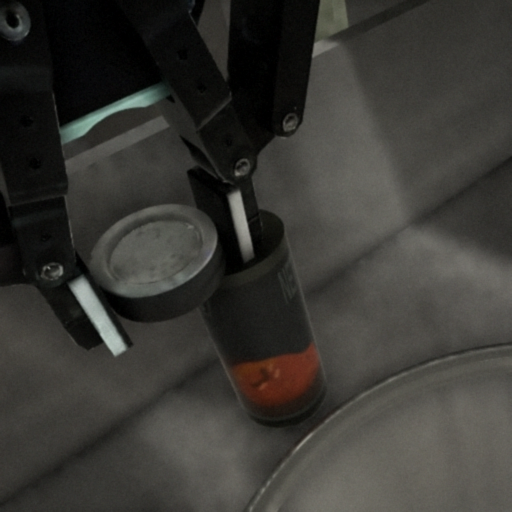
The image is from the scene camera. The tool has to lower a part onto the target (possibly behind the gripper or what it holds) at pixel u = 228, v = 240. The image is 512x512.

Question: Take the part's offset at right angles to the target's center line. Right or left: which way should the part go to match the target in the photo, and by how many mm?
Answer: Right, 24 mm
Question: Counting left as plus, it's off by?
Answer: 24 mm
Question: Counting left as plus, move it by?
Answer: -24 mm
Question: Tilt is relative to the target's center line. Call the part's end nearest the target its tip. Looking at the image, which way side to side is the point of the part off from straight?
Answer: Left
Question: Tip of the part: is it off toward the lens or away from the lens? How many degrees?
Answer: Away from the lens, 9.1°
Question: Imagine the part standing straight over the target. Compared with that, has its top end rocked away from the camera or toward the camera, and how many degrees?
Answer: Toward the camera, 9.1 degrees.
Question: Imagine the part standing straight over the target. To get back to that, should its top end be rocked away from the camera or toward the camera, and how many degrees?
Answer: Away from the camera, 9.1 degrees.
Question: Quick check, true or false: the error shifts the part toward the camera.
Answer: True
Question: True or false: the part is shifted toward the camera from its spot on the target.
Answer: True
